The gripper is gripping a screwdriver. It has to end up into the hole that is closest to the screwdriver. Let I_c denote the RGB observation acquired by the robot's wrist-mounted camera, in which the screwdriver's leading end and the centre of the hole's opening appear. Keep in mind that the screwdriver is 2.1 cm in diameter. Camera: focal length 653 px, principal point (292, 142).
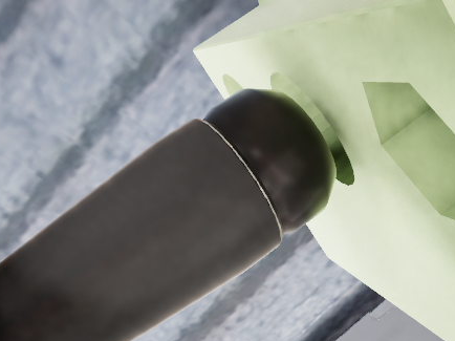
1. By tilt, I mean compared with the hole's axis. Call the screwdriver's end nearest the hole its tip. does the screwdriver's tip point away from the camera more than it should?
yes

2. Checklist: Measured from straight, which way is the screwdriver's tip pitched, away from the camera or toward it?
The tip is pitched 7° away from the camera.

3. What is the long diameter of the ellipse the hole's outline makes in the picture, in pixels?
138 px

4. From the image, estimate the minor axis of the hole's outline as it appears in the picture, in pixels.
33 px

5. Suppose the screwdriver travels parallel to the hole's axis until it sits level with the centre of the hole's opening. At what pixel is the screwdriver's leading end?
(326, 118)

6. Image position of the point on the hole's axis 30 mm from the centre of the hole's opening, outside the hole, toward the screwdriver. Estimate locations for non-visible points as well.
(157, 240)

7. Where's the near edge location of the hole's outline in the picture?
(325, 119)

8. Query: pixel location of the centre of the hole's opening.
(310, 129)

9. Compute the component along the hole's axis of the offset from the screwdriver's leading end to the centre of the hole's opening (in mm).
3 mm

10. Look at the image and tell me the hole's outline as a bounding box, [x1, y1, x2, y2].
[270, 72, 354, 185]

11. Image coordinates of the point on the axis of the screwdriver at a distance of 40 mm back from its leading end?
(62, 302)

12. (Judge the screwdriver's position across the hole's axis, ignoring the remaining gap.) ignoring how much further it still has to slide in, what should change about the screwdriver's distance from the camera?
make it farther

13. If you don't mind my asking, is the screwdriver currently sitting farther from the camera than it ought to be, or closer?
closer

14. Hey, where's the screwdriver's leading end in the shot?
(308, 131)
